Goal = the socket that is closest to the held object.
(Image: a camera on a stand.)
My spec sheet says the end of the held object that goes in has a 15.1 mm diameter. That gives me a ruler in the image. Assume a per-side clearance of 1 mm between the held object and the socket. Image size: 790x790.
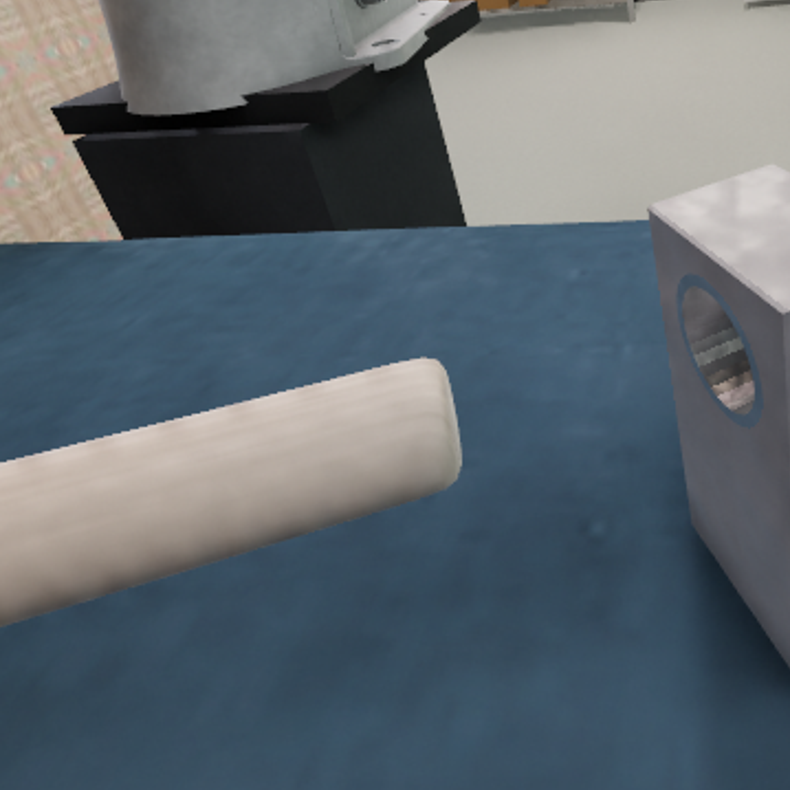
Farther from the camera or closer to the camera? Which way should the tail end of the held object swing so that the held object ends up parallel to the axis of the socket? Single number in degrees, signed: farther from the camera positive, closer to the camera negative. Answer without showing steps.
-4.2

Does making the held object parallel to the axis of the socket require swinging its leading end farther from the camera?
Yes

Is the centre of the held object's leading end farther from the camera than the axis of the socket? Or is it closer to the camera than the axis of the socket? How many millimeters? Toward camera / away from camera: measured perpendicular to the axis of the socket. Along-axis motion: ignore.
Farther, 0.2 mm

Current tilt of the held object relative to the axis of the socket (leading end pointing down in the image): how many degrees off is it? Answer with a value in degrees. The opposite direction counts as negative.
7.8

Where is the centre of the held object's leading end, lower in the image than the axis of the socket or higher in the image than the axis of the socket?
Higher
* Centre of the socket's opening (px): (715, 349)
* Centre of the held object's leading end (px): (453, 416)
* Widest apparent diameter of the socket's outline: 138 px
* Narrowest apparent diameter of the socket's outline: 49 px
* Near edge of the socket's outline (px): (741, 341)
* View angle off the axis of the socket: 68.5°
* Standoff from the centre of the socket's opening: 32.3 mm
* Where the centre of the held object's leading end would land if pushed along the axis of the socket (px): (701, 316)
